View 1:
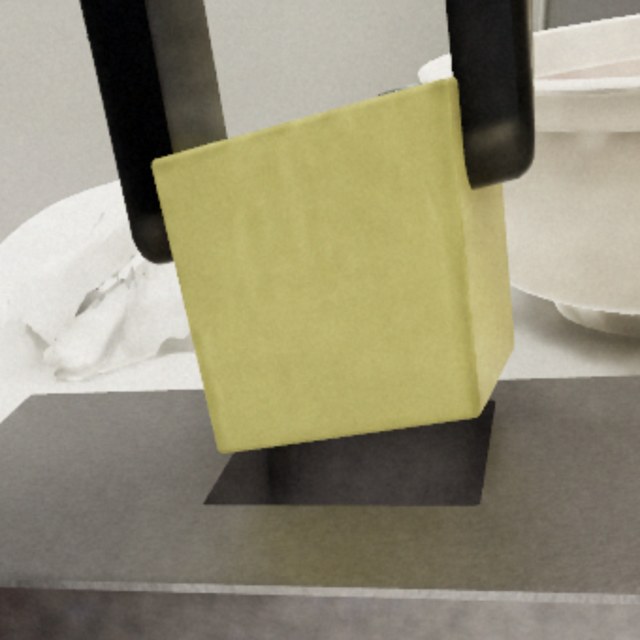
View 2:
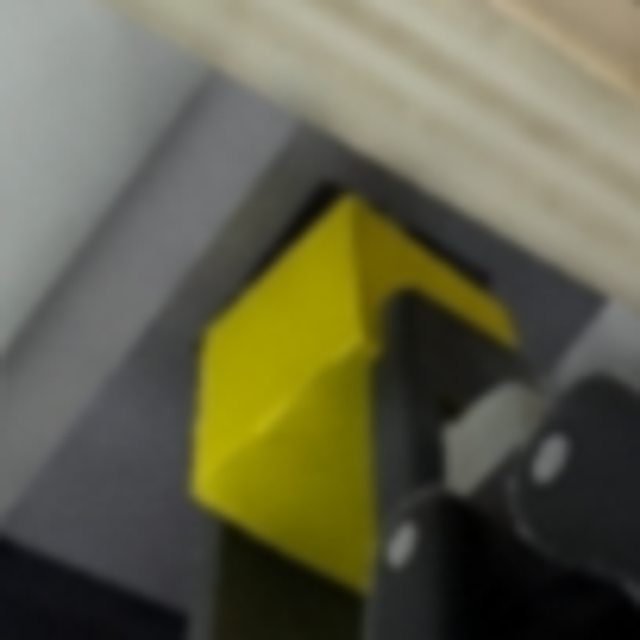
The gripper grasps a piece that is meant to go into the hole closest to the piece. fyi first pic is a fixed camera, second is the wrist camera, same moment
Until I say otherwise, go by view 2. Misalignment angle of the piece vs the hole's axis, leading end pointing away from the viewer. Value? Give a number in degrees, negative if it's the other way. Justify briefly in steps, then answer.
Leading end at (356,321)
20 mm back along its center line: (365,423)
If it were straight, that would be at (392,413)
The difference has a component of 0.1 px toward the viewer
At about 6.5 px/mm, that's 0.1 / 6.5 = 0.0 mm
Its back end leans asin(0.0 / 20) = 0° that way
So: 0
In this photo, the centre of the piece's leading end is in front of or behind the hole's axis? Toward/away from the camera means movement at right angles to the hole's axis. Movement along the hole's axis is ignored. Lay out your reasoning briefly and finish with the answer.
View 2: leading end at (356,321), hole at (346,312)
View 1: leading end at (372,400), hole at (357,449)
Let g be the gap along the axis, d the offset away from view 2's camera, and s the offset to the right in view 2
s ≈ 0.9 mm
In view 2 it looks 1.6 mm out along the axis: 0.58 g + 0.81 d = 1.6
In view 1 it looks 5.5 mm out along the axis: 0.93 g - 0.27 d - 0.26 s = 5.5
Solving: g = 5.6 mm, d = -2.0 mm
So: in front
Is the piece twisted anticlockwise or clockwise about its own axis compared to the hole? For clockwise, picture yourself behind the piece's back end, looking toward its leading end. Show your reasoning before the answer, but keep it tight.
Across its leading end, its midline runs from (284,388) to (430,251)
Matched to the hole, that would run from (291,392) to (424,247)
So it's rolled about 4° clockwise
So: clockwise
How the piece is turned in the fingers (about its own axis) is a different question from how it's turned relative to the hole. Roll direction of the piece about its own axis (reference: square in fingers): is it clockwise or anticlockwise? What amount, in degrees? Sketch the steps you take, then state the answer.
Across its leading end, its midline runs from (284,388) to (430,251)
Square in the fingers, that would run from (292,393) to (423,246)
So it's rolled about 5° clockwise
So: 5° clockwise
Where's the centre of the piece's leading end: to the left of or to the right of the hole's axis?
right
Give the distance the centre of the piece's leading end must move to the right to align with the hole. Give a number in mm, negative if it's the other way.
-0.9
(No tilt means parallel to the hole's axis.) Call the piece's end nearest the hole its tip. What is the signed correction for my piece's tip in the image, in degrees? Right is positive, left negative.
-10°
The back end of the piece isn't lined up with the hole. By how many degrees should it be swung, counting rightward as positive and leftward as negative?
+10°
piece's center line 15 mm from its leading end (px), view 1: (352,265)
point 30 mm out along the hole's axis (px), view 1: (348,172)
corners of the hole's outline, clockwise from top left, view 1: (262,405), (496,399), (480,505), (201,505)
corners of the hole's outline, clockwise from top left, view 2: (324,176), (494,276), (365,437), (192,350)
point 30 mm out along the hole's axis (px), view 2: (399,452)
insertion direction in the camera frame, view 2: [-0.20, -0.33, 0.92]
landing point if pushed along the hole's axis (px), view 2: (347,299)
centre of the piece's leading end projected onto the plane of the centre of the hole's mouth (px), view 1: (373,445)
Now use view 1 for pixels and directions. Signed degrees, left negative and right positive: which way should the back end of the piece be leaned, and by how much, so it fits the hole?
+7°
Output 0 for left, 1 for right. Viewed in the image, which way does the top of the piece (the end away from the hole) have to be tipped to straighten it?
1
